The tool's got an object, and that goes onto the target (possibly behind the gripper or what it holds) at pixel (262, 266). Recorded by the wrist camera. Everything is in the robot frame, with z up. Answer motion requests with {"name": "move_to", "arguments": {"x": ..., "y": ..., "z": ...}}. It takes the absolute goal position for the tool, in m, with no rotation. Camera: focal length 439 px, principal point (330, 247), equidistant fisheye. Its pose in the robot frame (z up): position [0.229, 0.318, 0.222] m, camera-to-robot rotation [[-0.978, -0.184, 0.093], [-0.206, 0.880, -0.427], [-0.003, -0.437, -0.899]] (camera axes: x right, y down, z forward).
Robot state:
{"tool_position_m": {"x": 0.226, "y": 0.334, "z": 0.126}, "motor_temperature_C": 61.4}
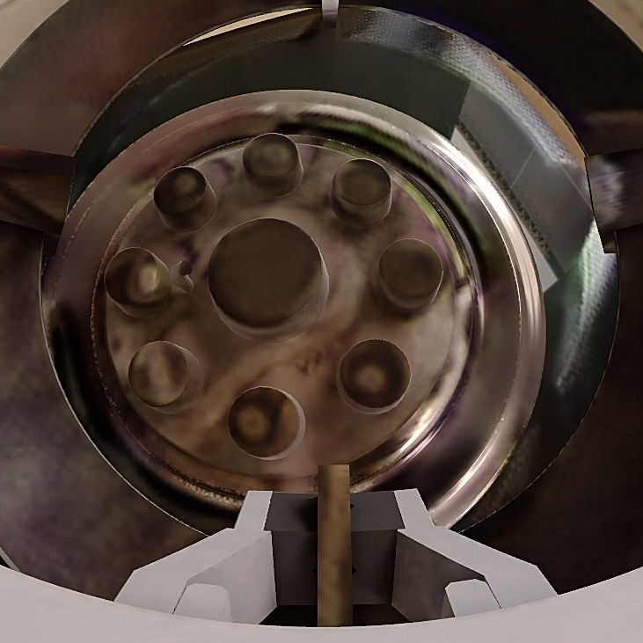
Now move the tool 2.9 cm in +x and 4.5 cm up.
{"name": "move_to", "arguments": {"x": 0.255, "y": 0.334, "z": 0.171}}
